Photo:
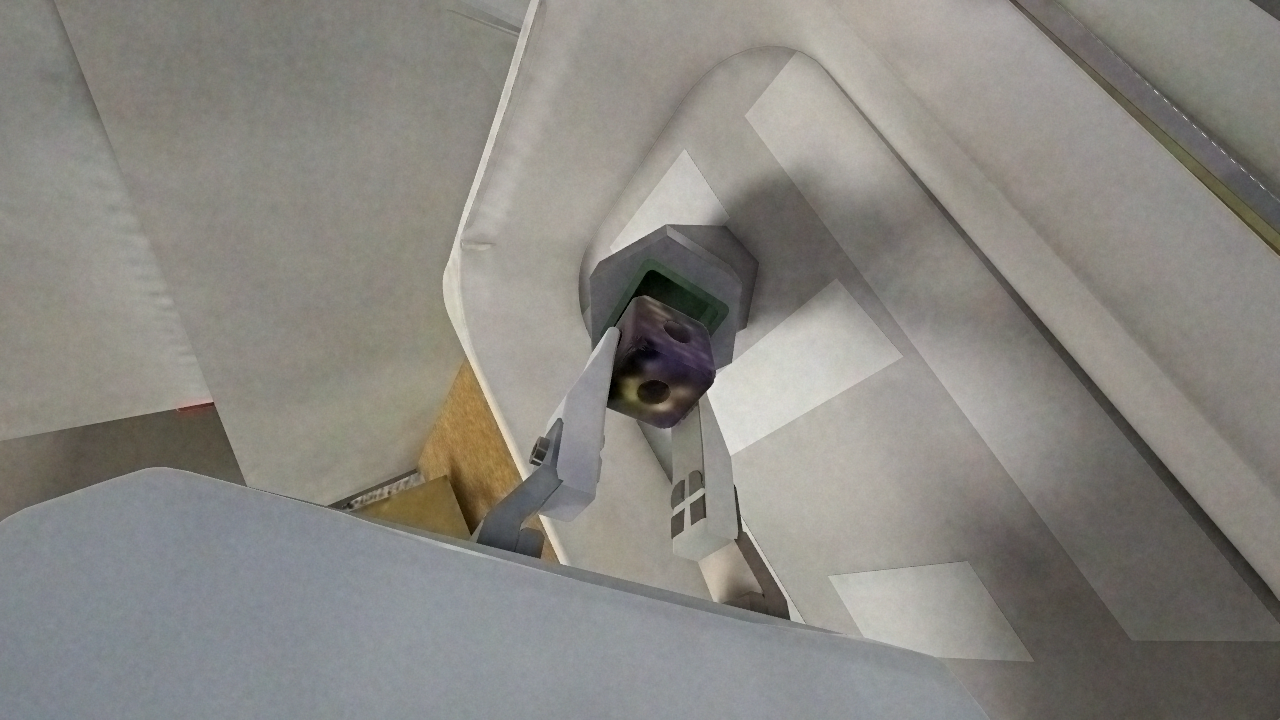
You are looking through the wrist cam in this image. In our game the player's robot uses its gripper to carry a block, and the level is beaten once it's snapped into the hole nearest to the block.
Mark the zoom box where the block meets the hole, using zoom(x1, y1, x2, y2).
zoom(570, 200, 800, 430)
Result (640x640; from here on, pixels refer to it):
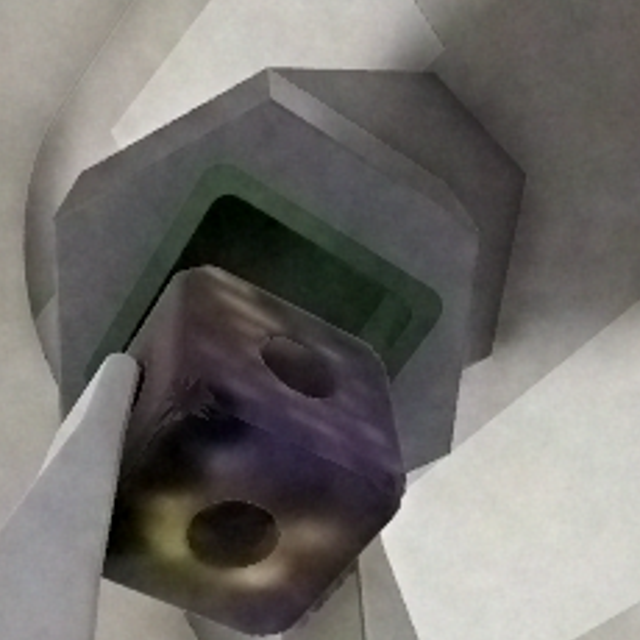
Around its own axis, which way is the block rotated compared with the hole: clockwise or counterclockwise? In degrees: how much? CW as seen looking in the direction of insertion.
counterclockwise, 1°
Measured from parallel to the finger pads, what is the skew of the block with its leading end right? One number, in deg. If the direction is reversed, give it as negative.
0
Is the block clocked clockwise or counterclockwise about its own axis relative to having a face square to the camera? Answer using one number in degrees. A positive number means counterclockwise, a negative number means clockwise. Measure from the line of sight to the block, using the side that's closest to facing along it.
-31
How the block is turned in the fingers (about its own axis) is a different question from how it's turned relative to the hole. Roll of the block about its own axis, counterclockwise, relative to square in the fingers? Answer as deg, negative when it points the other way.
1
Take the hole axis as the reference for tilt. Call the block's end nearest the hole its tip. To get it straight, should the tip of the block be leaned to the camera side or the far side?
Lean it 13° to the far side.
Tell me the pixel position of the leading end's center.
(232, 381)
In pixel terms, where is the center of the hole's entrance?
(259, 343)
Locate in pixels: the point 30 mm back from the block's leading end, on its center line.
(233, 513)
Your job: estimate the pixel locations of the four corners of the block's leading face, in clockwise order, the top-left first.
(189, 247), (386, 347), (268, 493), (86, 412)
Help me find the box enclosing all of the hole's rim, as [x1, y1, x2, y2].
[105, 186, 420, 481]
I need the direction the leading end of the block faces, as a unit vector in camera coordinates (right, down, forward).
[0.02, -0.63, 0.78]
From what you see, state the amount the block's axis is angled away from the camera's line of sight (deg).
36°
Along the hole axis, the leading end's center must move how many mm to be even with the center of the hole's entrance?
17 mm
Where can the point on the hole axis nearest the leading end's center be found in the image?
(260, 382)
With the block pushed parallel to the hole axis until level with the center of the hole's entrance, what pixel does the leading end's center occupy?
(233, 341)
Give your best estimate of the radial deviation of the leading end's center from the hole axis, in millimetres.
4 mm
